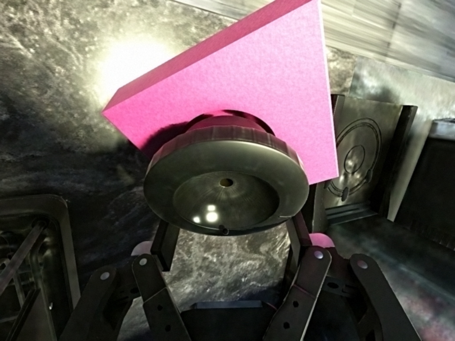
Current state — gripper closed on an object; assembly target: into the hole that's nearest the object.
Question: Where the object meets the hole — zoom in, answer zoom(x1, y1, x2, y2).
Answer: zoom(140, 60, 320, 240)
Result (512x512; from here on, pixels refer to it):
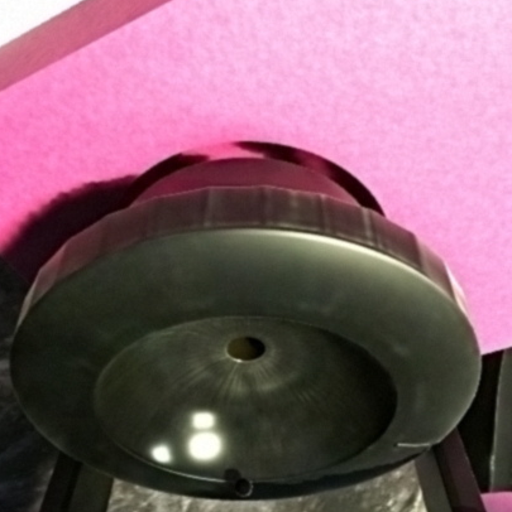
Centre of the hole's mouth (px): (243, 273)
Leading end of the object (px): (245, 268)
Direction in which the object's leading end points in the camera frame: [-0.01, -0.75, 0.67]
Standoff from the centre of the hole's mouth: 0.0015 m
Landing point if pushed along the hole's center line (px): (245, 264)
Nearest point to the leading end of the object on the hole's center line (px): (243, 277)
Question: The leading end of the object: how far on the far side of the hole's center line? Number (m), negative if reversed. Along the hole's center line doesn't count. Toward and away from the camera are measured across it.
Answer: -0.0030
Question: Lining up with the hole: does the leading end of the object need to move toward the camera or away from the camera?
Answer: Away
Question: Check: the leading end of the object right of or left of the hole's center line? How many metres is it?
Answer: 0.0005 m right
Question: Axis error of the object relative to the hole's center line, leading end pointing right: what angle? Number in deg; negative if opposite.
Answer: 1
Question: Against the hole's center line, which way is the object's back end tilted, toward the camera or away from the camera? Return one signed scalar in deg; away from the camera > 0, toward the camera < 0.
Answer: 1
